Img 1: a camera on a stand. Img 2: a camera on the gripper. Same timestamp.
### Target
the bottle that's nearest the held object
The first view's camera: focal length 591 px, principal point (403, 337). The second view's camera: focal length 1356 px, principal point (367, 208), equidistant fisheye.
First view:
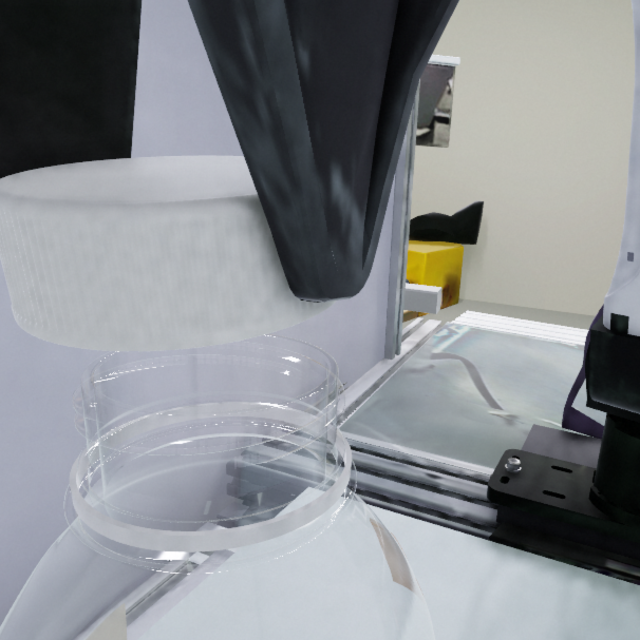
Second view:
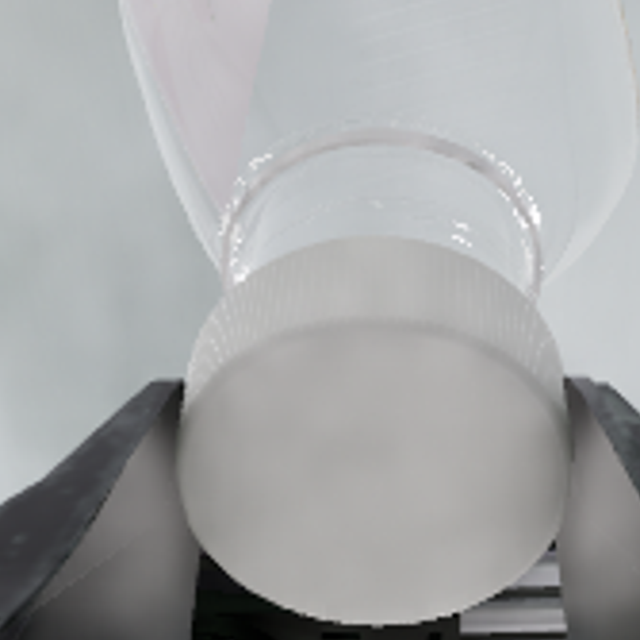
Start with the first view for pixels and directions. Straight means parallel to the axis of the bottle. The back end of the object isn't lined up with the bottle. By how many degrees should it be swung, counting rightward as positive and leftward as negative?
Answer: +5°
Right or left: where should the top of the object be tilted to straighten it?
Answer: right
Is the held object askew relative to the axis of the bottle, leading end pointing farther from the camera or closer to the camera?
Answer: Farther
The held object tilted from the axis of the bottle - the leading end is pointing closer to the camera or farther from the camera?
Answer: Farther
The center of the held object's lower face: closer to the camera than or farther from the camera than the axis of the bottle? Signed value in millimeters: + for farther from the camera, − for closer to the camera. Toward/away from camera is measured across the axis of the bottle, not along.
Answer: -4
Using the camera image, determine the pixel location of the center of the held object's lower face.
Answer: (192, 288)
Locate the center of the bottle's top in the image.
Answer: (217, 365)
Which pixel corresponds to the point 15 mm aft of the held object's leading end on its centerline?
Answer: (177, 179)
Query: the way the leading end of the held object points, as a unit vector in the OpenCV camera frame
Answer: [-0.01, 0.92, 0.40]
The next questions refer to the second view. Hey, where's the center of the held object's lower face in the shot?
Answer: (376, 399)
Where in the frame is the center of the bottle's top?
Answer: (379, 354)
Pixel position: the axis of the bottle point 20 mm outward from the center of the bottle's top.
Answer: (376, 473)
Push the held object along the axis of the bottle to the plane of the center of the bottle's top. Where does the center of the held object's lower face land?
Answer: (378, 324)
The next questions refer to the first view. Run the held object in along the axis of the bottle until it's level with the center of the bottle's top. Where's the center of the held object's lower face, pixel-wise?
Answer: (195, 374)
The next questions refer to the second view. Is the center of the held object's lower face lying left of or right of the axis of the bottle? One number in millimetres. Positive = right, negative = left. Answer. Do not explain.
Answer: 0
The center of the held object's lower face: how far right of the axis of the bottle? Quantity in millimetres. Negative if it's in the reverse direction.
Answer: 0
